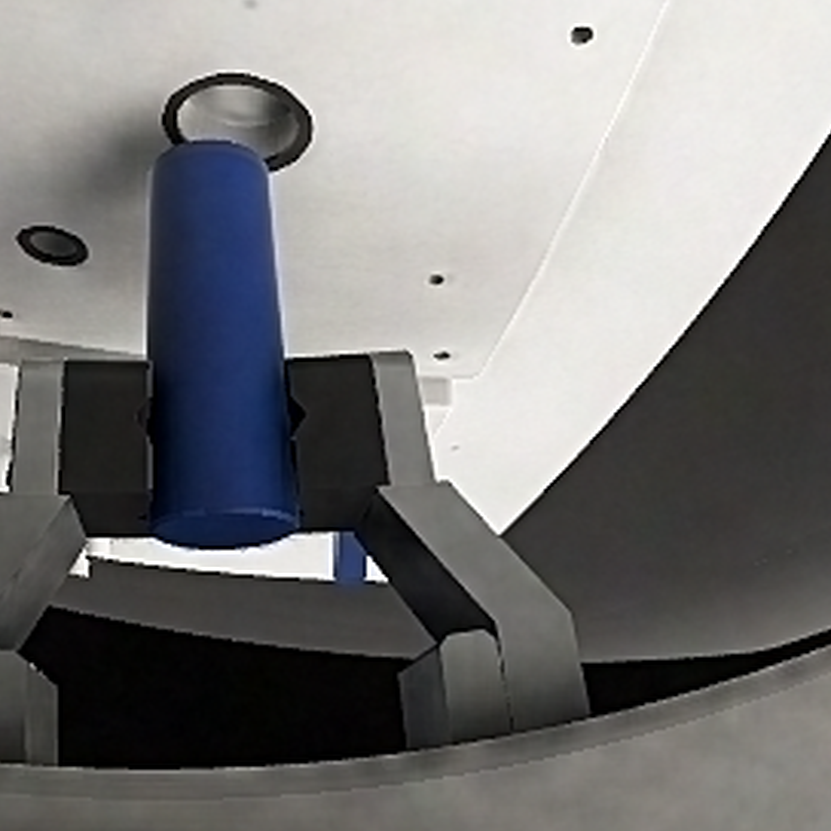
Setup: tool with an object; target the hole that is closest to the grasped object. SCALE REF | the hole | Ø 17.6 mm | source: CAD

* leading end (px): (208,174)
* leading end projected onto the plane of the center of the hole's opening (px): (216,117)
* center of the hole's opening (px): (237,127)

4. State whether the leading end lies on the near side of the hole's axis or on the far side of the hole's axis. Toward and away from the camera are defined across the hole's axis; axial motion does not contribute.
near side

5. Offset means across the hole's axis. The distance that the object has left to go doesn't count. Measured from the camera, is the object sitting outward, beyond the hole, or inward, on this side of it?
Inward
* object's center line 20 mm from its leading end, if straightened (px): (192,299)

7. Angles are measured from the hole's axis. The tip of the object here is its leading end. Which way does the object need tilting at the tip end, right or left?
Right

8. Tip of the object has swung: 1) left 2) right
1
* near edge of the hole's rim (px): (243,84)
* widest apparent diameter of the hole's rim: 122 px
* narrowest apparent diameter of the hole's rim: 80 px
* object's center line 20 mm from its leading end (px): (213,301)

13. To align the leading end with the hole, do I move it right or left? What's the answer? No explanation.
right

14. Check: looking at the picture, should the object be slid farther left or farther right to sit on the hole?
Farther right

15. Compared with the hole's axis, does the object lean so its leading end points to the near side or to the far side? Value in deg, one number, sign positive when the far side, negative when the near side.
0
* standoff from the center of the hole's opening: 10.6 mm
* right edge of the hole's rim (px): (298,134)
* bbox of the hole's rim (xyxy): [176, 84, 297, 165]
